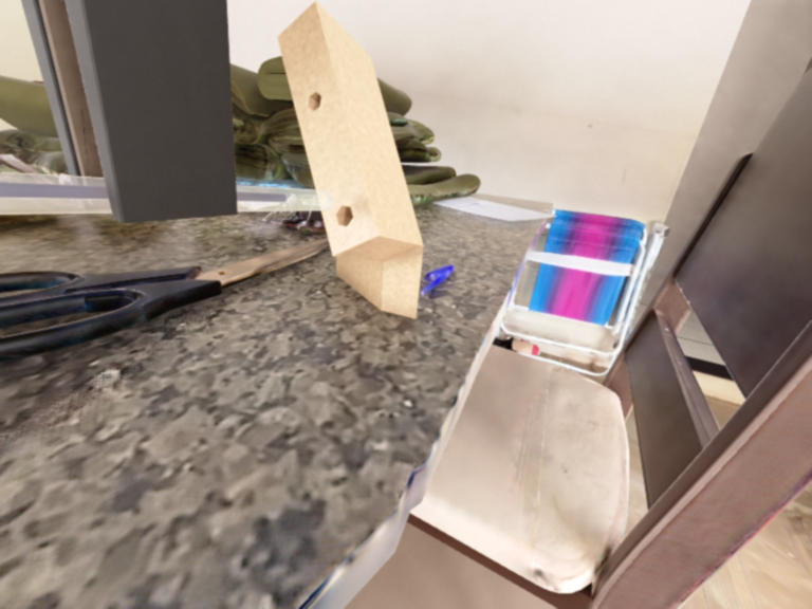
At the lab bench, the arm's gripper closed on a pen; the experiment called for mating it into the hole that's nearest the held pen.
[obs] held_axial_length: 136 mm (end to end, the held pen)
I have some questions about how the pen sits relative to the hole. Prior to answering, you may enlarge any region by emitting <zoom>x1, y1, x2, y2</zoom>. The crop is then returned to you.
<zoom>250, 150, 380, 280</zoom>
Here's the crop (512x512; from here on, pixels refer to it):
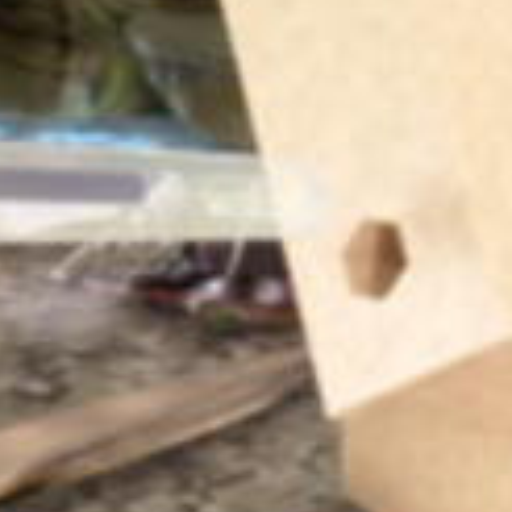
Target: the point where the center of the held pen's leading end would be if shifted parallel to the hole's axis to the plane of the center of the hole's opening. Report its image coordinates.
[379, 222]
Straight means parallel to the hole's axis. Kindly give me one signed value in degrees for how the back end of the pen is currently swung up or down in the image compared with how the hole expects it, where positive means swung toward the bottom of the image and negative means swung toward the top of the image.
+11.1°
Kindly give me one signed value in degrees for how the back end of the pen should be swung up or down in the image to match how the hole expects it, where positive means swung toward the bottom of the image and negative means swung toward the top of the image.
-11.1°
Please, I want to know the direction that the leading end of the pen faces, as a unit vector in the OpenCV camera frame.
[0.51, -0.23, 0.83]
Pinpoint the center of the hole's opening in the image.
[373, 259]
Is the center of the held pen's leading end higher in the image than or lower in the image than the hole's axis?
higher
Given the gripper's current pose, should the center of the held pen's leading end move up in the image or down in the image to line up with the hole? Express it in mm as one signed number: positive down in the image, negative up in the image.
4
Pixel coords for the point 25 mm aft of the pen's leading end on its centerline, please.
[89, 193]
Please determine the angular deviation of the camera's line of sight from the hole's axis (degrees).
39.5 degrees
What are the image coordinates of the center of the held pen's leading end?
[300, 198]
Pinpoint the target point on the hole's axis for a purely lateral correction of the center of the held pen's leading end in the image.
[294, 237]
